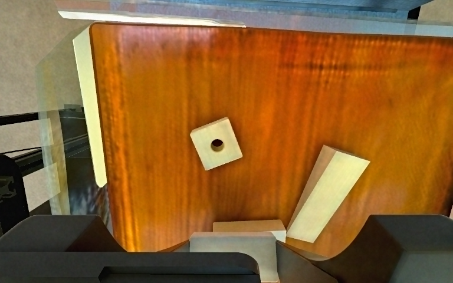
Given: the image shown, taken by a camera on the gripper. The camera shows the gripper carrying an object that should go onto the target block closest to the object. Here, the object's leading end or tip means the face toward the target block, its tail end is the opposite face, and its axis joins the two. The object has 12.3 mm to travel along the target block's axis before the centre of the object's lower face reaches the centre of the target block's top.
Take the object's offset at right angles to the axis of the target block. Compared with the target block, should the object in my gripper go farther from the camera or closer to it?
It should go farther from the camera.

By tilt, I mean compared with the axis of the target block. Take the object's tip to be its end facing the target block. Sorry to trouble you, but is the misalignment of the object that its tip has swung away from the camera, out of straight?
Yes

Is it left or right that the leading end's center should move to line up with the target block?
right

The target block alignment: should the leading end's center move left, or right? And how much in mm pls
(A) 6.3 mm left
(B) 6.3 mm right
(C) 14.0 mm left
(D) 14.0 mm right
D

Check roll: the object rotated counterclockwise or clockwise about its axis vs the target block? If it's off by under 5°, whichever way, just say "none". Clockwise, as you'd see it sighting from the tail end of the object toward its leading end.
none

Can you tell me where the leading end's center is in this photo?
[232, 251]

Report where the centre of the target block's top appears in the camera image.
[249, 247]

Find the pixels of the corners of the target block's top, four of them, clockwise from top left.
[212, 233], [286, 229], [284, 260], [213, 263]

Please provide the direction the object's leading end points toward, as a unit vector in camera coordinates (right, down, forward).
[0.02, 0.21, 0.98]

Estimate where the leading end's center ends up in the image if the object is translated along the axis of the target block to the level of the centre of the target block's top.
[231, 240]

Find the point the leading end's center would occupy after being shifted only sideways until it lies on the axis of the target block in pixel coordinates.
[252, 258]
